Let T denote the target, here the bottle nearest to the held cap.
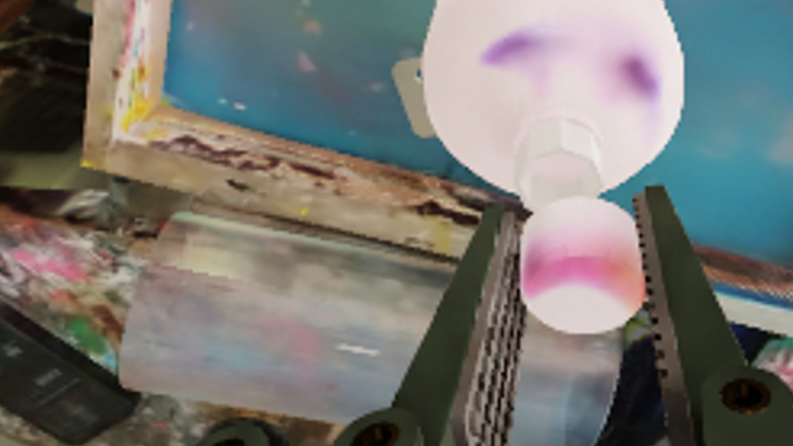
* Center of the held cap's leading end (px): (580, 240)
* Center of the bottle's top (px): (558, 184)
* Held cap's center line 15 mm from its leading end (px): (583, 293)
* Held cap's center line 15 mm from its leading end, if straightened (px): (584, 291)
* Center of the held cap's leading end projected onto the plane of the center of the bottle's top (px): (577, 198)
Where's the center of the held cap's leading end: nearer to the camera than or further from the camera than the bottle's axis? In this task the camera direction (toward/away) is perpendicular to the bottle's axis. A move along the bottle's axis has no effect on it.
Further
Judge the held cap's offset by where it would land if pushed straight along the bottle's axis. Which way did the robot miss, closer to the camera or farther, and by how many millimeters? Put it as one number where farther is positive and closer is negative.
+4.7 mm
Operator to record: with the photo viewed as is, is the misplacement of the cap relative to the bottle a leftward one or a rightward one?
Rightward
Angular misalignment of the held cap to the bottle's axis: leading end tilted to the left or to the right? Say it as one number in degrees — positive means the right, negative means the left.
0
